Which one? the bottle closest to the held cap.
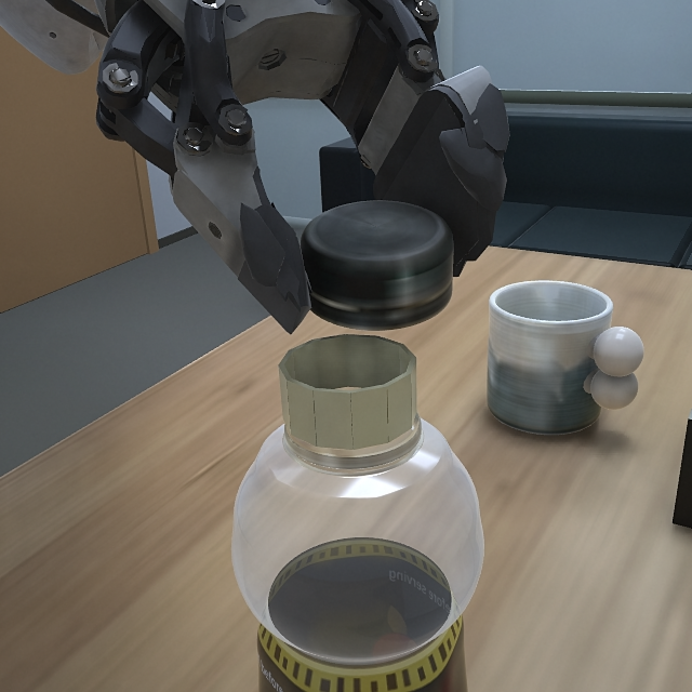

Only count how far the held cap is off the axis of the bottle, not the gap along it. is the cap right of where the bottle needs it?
yes

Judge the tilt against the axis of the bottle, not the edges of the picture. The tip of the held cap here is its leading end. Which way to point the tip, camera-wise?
Toward the camera.

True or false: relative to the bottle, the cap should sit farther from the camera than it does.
False
